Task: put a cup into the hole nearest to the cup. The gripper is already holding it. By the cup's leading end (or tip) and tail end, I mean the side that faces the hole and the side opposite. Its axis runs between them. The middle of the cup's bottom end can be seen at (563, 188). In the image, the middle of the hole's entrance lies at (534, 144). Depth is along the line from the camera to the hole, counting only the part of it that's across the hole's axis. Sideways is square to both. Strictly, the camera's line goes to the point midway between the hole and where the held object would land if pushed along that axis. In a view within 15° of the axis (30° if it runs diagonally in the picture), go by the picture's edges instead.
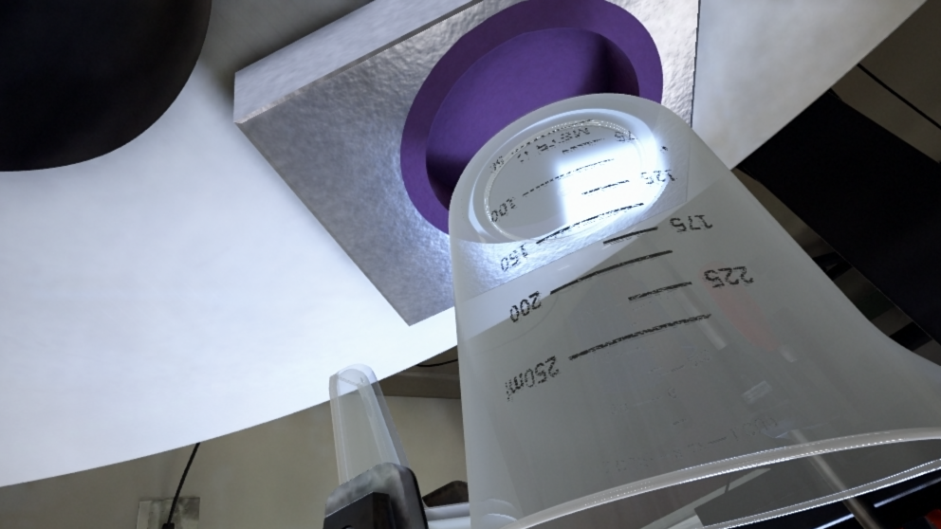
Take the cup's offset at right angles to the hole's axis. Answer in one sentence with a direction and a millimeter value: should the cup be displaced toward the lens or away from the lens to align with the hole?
It should be displaced 5.6 mm away from the lens.

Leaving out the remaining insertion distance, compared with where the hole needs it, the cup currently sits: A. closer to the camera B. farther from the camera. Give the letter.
A

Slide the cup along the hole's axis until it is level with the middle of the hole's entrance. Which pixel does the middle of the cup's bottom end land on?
(526, 133)

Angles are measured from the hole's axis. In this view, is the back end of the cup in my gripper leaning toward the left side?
Yes

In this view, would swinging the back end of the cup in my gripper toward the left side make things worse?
Yes

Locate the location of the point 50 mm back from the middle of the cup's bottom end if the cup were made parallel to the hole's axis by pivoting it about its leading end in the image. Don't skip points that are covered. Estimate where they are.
(658, 328)

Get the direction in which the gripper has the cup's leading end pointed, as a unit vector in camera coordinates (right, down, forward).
[-0.15, -0.79, 0.59]

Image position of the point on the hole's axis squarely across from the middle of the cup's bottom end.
(570, 198)

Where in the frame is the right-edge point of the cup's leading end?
(671, 130)

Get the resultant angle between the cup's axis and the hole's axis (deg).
9°
